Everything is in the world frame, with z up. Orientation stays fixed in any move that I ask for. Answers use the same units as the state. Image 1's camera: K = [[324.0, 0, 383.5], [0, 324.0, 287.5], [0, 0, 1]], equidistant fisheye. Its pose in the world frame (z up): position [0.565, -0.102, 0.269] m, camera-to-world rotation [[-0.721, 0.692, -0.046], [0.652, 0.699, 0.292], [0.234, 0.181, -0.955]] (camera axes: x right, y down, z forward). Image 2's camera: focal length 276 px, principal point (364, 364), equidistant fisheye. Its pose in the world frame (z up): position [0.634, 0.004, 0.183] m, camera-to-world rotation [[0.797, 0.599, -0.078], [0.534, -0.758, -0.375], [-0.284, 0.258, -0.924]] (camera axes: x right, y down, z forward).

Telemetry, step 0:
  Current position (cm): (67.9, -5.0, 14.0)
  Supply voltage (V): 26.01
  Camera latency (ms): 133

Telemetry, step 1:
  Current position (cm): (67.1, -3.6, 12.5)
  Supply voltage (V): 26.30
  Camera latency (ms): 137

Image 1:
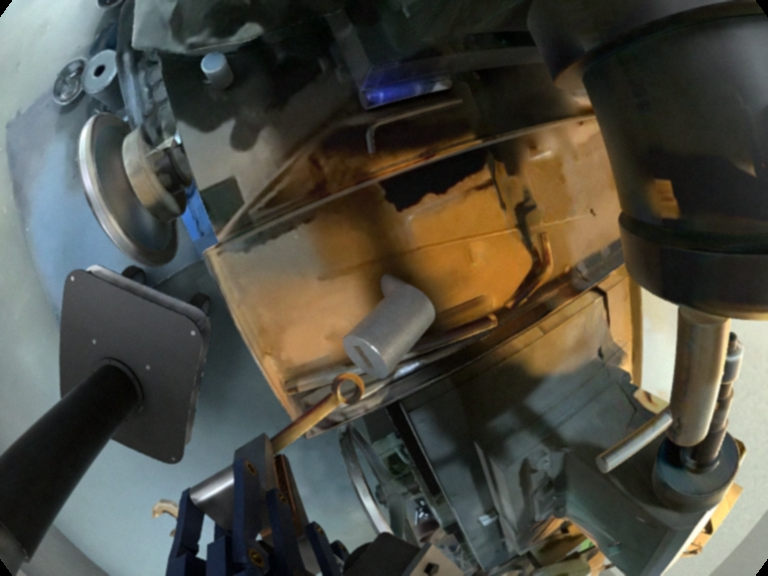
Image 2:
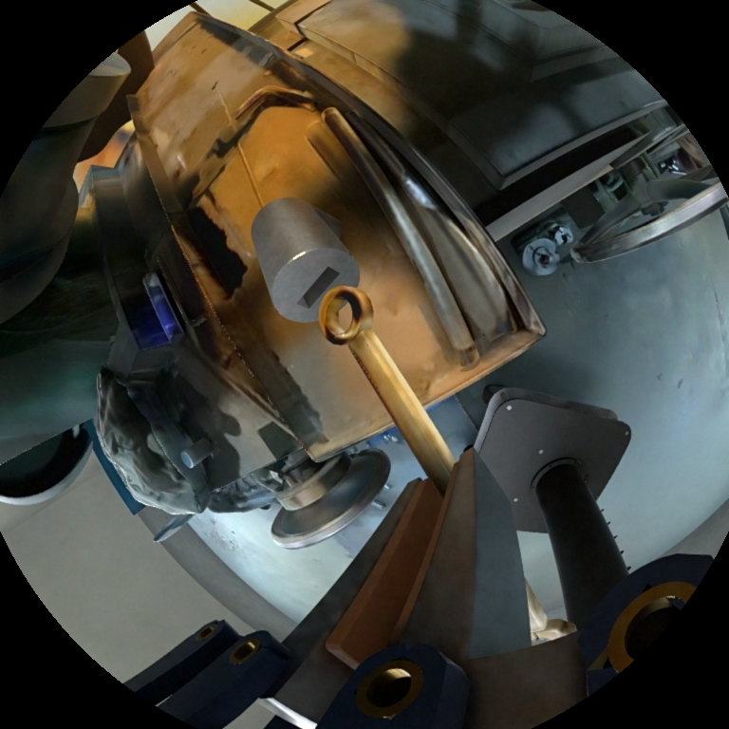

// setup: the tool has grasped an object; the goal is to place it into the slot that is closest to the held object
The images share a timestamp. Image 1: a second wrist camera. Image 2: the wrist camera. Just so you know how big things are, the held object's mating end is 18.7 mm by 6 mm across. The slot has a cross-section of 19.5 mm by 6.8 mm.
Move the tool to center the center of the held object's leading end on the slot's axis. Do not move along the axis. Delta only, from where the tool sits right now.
(0.1, -0.6, -0.3)
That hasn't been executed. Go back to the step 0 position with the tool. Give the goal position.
(67.9, -5.0, 14.0)
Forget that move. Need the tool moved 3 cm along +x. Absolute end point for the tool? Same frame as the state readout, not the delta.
(70.1, -3.6, 12.5)
